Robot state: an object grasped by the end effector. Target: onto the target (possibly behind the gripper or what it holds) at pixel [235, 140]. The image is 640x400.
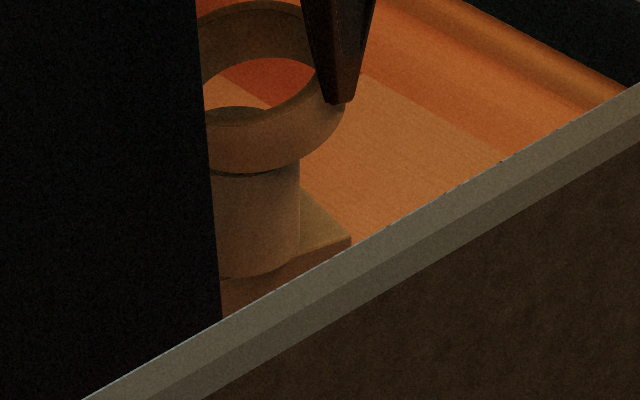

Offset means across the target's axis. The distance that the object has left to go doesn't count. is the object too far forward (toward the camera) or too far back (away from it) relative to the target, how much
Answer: too far back, 4.2 mm
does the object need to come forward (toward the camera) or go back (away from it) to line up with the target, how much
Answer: forward, 4.2 mm
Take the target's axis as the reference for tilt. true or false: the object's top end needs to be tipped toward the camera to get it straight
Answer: false
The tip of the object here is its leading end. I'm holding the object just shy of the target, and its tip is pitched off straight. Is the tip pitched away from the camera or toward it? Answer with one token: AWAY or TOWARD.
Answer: AWAY
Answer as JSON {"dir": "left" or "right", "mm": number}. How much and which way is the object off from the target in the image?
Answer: {"dir": "right", "mm": 5.4}
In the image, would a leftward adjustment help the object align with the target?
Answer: Yes
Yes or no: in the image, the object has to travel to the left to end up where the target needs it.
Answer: Yes
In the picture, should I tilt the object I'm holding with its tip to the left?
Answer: Yes
